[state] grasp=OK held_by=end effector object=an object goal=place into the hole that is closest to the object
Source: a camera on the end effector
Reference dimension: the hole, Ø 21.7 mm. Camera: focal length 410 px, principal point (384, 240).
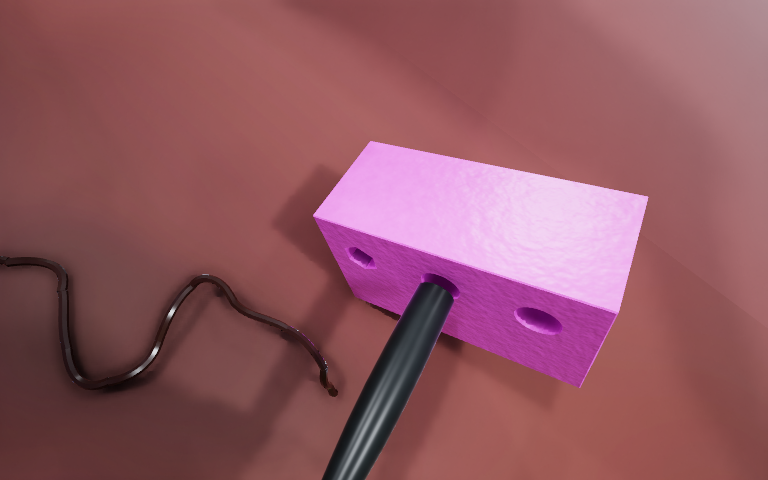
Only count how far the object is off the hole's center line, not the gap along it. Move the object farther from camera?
Yes
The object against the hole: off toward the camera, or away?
toward the camera
